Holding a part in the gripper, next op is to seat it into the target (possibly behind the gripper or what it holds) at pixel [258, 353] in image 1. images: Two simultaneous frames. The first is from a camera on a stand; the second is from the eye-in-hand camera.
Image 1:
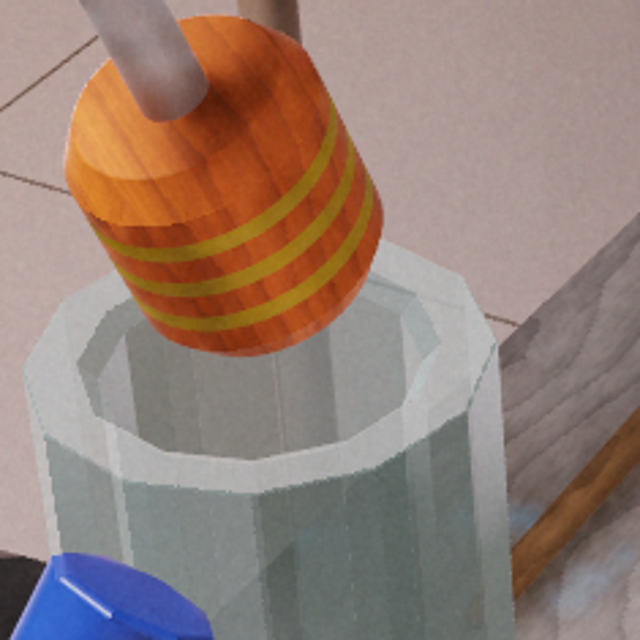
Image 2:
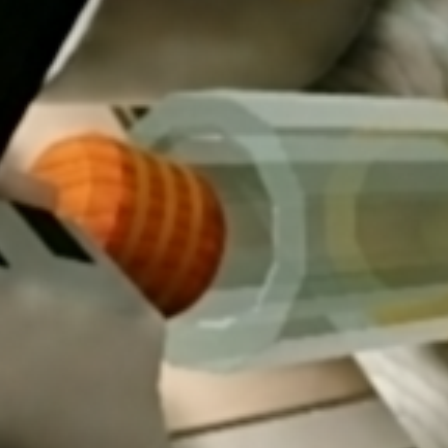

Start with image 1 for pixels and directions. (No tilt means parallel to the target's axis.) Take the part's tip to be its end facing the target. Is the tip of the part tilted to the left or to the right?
The tip is tilted to the right.
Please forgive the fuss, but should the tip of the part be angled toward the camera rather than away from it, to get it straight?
Yes
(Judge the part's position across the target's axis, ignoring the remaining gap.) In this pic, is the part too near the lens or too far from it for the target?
Too far
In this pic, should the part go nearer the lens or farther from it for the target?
Nearer
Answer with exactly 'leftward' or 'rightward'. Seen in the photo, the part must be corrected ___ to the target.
leftward
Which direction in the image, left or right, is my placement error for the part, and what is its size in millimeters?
Right, 2.3 mm
